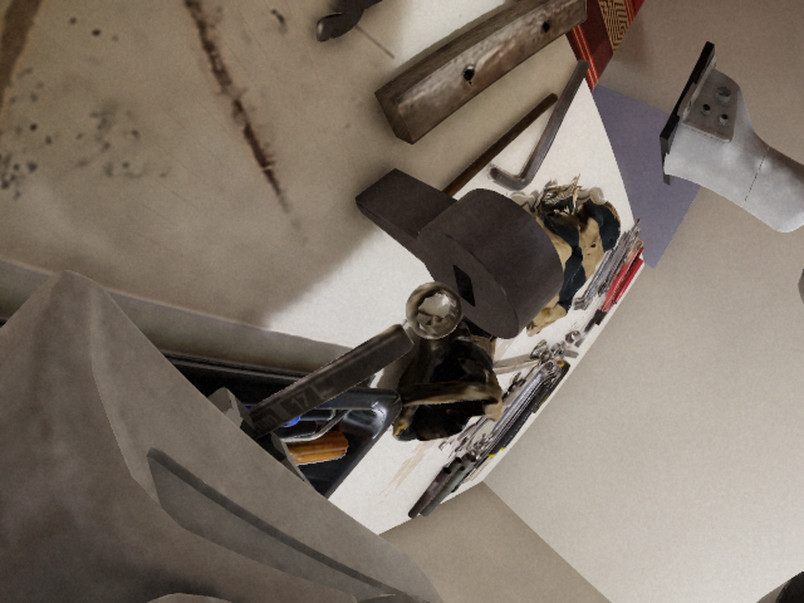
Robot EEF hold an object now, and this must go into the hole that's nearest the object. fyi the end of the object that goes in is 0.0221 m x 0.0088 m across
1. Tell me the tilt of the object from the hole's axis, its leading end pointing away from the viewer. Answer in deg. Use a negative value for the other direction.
-8
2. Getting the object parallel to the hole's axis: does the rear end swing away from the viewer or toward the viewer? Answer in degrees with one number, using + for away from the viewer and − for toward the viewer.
-8
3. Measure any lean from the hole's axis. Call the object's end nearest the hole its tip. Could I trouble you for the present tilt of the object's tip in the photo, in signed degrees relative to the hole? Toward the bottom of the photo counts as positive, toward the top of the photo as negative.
+10°
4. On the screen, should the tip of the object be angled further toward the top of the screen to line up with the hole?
Yes
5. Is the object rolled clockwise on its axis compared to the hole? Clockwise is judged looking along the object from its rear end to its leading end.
No
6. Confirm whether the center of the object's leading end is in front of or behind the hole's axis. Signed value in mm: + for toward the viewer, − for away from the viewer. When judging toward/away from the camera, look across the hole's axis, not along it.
+5.5
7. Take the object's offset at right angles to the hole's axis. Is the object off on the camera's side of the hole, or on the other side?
the camera's side
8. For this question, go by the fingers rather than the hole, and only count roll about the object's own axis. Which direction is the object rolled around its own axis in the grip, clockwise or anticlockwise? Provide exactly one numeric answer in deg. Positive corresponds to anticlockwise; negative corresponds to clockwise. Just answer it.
+10
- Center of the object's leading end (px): x=457, y=295
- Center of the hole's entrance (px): x=464, y=286
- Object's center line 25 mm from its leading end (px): x=403, y=328
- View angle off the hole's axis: 71°
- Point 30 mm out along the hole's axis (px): x=410, y=334
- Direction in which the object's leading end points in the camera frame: [0.85, -0.52, 0.04]
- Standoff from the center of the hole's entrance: 6.7 mm
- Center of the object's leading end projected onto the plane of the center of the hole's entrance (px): x=469, y=285
